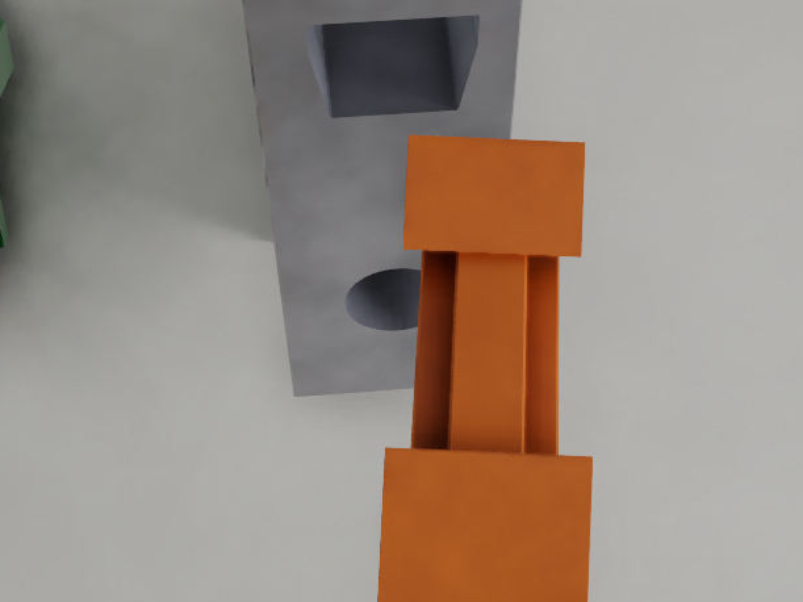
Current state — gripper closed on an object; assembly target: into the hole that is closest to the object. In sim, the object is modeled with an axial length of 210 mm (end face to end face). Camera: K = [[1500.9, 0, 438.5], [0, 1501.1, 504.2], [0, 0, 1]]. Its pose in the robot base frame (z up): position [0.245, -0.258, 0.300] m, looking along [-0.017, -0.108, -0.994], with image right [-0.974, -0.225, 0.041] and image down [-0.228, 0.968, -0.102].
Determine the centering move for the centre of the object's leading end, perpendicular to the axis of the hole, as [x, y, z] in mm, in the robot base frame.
[8.5, 5.5, -6.3]
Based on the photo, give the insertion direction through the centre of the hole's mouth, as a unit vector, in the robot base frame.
[0.29, -0.88, -0.38]
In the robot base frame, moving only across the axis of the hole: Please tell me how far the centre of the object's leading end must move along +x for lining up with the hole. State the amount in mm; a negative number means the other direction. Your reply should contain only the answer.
+8.5
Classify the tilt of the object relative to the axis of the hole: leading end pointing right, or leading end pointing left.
Right
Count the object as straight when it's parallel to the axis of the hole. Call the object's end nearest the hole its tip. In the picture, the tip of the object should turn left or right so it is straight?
left
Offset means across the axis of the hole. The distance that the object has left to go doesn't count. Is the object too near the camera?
Yes
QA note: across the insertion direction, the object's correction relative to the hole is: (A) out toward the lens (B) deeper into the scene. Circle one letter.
B
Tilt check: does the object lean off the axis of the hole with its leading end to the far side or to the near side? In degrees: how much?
1.1° to the far side
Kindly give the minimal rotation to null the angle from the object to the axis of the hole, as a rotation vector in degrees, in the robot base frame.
[1, -3, 7]
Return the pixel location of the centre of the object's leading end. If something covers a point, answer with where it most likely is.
(493, 182)
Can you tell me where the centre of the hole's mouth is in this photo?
(393, 68)
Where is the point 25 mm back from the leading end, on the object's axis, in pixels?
(488, 359)
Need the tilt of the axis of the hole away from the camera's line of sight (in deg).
45.9
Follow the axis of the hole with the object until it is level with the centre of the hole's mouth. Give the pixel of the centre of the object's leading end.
(470, 24)
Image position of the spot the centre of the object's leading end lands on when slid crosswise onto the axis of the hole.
(411, 225)
